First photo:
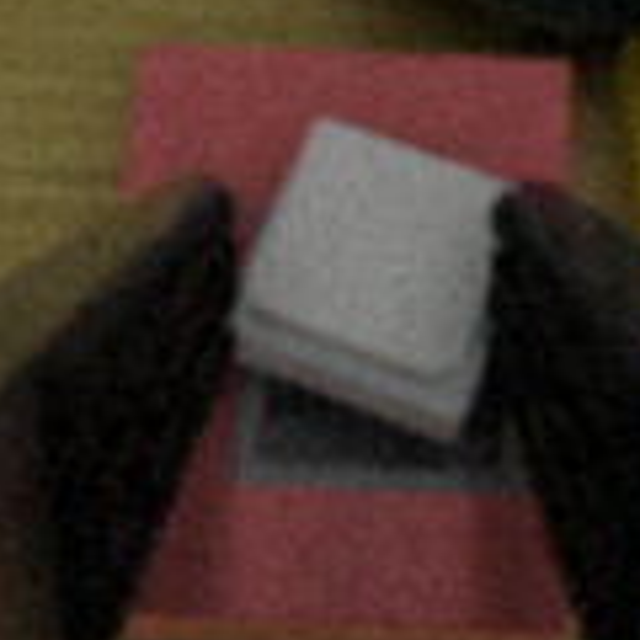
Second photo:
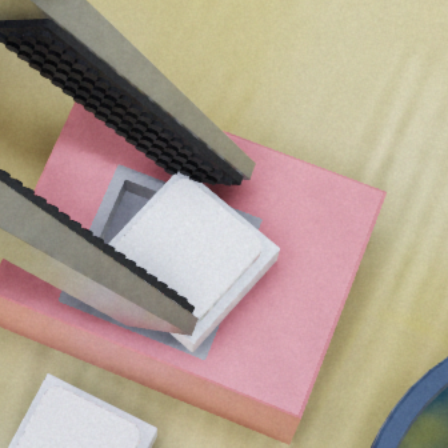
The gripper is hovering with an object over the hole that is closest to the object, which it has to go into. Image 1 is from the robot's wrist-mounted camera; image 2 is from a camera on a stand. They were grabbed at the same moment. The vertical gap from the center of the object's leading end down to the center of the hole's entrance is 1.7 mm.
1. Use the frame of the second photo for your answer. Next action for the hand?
Twist the object 20 degrees anticlockwise, as seen from its upper end. Shift the object 6.4 mm to the left and 1.3 mm further from the camera. Then push it straight in.

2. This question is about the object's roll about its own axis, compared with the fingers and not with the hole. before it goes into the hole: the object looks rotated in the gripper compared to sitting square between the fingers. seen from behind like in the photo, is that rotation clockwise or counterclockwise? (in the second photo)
clockwise

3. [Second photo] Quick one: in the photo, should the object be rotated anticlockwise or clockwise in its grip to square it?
It should be rotated anticlockwise in its grip.

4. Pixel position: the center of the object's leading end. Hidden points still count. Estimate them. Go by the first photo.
(384, 296)

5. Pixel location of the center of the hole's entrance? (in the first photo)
(388, 347)

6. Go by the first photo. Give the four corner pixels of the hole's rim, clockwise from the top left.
(273, 230), (514, 240), (510, 472), (254, 460)

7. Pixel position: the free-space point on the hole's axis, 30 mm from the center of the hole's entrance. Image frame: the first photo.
(389, 234)

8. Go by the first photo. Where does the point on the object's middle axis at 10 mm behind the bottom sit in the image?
(385, 259)

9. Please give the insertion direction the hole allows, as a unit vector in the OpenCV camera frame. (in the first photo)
[0.01, 0.27, 0.96]

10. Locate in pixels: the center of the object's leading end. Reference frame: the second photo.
(186, 264)

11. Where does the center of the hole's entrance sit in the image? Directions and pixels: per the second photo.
(160, 259)

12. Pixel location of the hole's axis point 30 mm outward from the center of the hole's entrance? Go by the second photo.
(161, 220)

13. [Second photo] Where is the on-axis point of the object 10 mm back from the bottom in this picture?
(187, 252)

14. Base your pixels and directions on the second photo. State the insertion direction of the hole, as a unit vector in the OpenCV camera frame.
[0.04, 0.36, 0.93]

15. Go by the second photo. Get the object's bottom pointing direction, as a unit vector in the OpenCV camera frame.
[0.04, 0.34, 0.94]

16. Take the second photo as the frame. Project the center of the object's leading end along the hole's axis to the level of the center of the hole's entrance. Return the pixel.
(186, 266)

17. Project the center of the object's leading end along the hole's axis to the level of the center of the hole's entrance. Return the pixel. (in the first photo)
(384, 301)
